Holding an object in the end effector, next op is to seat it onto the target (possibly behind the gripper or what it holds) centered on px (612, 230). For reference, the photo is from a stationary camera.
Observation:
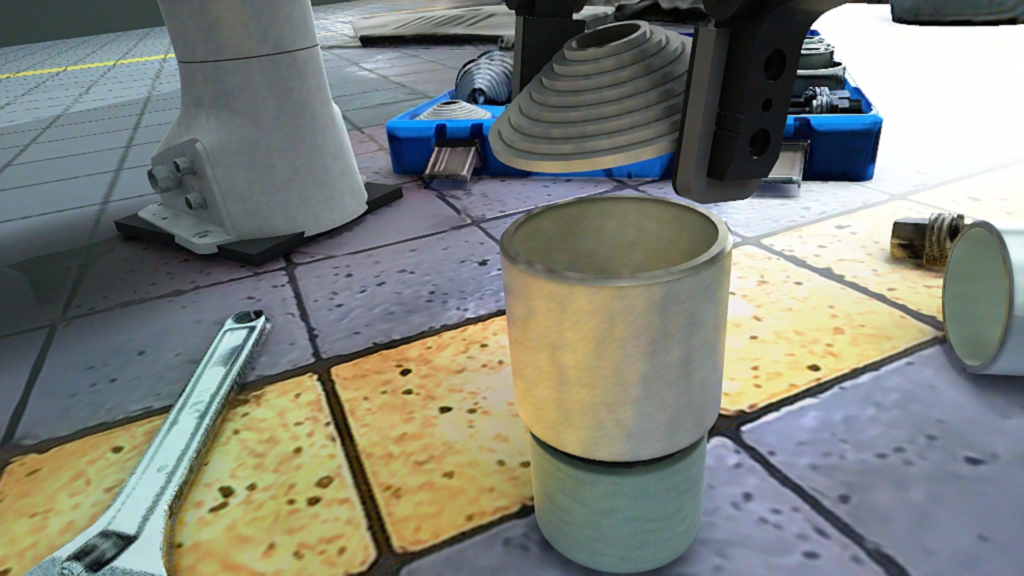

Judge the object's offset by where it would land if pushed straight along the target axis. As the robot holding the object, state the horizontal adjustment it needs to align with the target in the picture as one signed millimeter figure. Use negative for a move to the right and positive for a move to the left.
+2 mm
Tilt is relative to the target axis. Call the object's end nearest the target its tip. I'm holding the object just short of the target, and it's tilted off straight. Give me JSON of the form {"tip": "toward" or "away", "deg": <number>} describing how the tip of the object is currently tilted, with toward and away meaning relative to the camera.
{"tip": "away", "deg": 8}
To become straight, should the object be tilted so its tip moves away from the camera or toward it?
It should be tilted so its tip moves toward the camera.
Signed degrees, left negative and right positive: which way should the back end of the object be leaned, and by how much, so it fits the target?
+10°
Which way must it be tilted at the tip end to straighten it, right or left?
left
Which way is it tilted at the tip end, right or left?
right
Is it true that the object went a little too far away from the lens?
Yes
